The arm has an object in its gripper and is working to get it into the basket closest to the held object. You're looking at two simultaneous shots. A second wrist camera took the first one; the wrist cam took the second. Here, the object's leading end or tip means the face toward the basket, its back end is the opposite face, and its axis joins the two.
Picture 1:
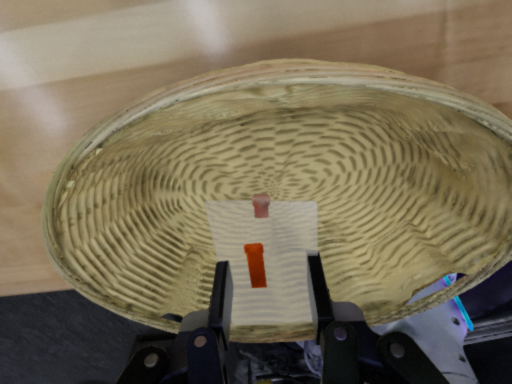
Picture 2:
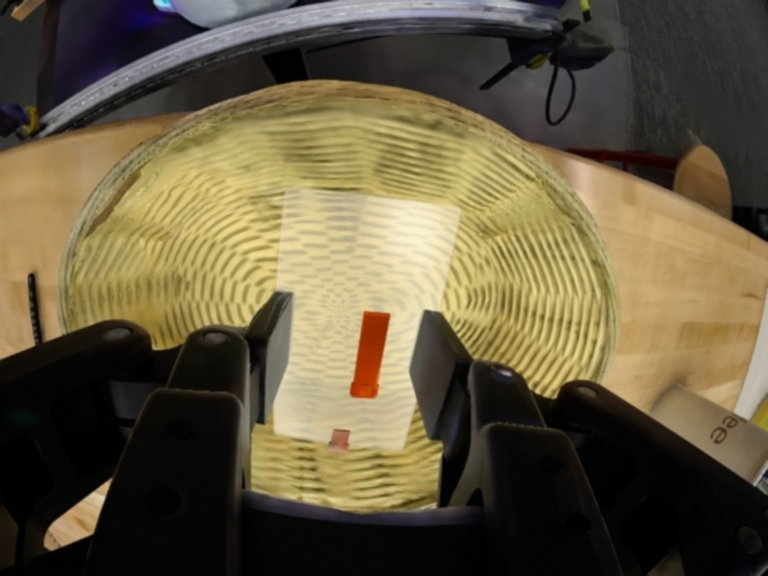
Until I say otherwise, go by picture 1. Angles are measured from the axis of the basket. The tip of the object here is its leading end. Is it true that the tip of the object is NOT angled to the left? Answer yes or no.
yes
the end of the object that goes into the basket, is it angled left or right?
right
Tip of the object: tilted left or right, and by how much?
Right by 2°
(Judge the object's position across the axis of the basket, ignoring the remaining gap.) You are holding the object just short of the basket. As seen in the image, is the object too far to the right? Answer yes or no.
No
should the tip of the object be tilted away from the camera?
no
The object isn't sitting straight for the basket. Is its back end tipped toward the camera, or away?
Toward
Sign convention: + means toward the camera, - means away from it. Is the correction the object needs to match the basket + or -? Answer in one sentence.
The correction is +.
